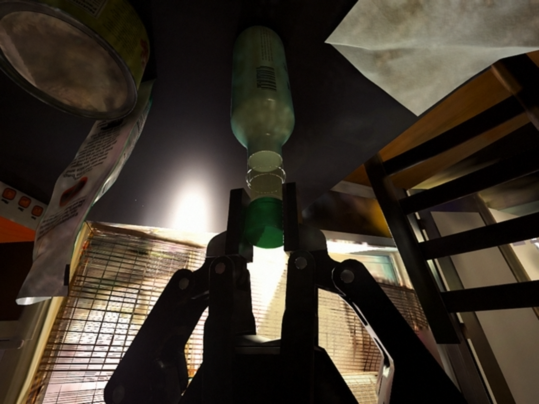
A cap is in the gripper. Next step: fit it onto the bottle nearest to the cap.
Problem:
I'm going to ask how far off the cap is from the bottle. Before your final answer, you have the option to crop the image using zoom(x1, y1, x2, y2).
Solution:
zoom(240, 150, 340, 250)
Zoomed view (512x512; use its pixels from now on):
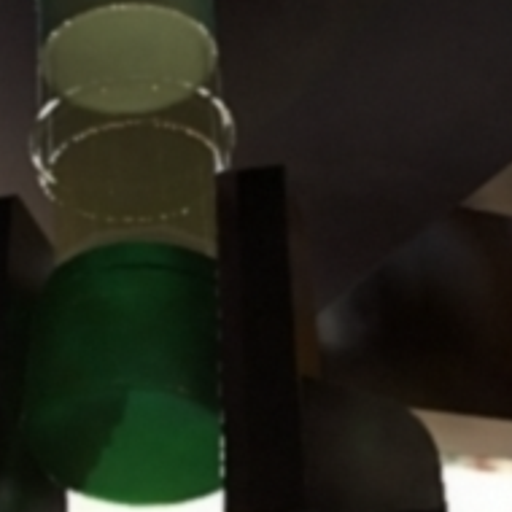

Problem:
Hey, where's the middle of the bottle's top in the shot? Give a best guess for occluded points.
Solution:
(140, 267)

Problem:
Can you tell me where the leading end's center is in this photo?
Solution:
(147, 313)

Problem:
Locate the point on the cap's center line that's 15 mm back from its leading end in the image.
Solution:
(138, 424)

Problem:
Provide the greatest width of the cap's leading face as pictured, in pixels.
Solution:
219 px

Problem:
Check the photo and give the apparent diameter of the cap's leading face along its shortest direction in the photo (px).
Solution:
136 px

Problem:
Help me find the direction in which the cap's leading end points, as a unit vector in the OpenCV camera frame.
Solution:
[0.05, -0.75, 0.65]

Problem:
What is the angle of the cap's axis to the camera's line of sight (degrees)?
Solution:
51°

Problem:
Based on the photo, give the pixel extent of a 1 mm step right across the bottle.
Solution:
8.3

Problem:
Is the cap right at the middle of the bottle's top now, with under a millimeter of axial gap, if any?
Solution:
No

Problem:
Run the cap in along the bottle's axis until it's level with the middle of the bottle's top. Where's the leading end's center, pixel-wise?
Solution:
(143, 252)

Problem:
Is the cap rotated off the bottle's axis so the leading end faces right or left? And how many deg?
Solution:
Right, 6°

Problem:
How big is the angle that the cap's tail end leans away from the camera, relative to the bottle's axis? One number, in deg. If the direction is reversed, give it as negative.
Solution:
-13

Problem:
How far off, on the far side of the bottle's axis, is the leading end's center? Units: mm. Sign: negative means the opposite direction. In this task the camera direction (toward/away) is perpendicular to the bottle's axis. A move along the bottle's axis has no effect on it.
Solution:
-3.8
